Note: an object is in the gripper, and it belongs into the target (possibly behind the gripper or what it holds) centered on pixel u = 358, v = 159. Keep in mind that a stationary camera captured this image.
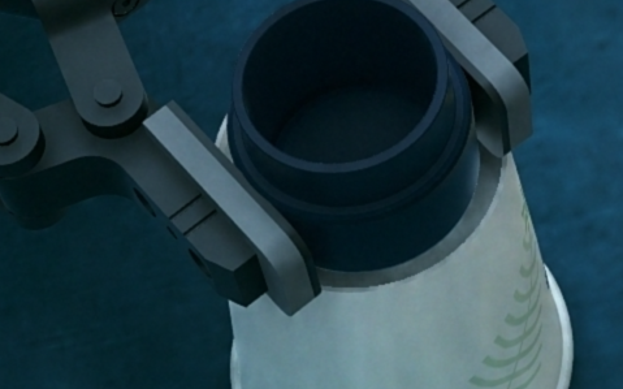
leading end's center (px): (362, 172)
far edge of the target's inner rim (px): (332, 41)
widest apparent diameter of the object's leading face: 234 px
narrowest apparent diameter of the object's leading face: 199 px
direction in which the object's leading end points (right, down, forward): [0.14, 0.48, 0.86]
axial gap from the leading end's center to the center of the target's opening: 5.1 mm
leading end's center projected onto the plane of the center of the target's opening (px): (365, 187)
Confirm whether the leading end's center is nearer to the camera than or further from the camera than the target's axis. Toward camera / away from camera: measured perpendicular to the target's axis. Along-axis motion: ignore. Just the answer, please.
nearer
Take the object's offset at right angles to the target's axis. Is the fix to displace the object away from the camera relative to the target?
Yes
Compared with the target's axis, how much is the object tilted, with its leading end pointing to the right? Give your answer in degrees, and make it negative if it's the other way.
1
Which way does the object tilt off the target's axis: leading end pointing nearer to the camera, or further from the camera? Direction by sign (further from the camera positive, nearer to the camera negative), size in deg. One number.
-1
